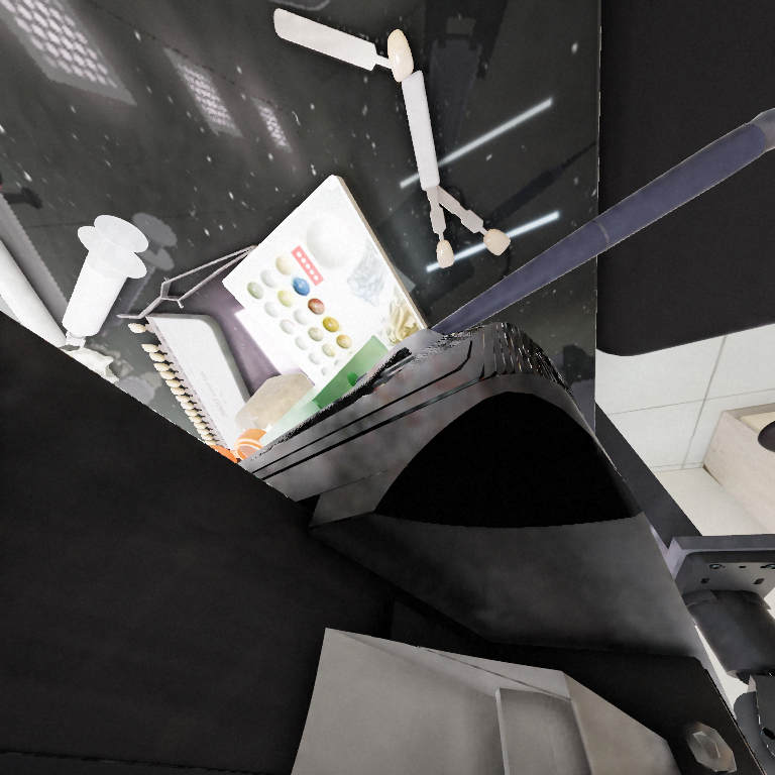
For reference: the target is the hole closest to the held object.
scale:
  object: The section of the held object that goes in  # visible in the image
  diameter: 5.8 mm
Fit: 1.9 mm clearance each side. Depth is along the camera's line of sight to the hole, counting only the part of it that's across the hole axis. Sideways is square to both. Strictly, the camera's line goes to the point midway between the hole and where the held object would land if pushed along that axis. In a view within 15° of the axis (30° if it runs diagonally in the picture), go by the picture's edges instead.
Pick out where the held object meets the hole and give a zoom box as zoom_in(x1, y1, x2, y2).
zoom_in(290, 350, 400, 460)
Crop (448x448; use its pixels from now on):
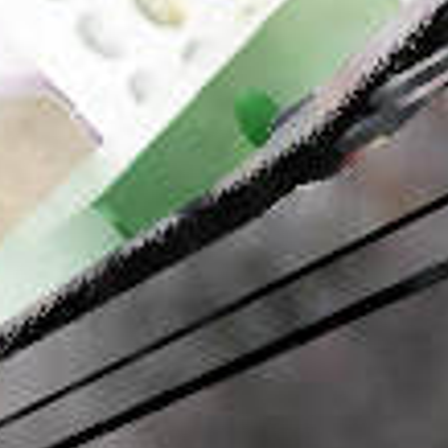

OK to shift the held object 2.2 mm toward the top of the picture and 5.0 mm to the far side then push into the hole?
Not yet. Tilt the held object's tail end 3° toward the top of the picture and 3° to the near side, pivoting on its leading end. Then make that move, and slide it straight in.

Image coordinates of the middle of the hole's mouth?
[266, 124]

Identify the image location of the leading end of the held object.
[279, 139]

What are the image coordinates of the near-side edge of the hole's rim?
[246, 138]

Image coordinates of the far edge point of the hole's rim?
[284, 112]

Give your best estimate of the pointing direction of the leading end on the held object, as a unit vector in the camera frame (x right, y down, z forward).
[-0.78, 0.45, 0.44]

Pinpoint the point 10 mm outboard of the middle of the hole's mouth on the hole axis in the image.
[326, 81]

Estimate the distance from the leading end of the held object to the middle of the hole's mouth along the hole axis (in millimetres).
3.6 mm

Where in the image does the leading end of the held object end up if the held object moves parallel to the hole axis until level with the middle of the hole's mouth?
[257, 155]
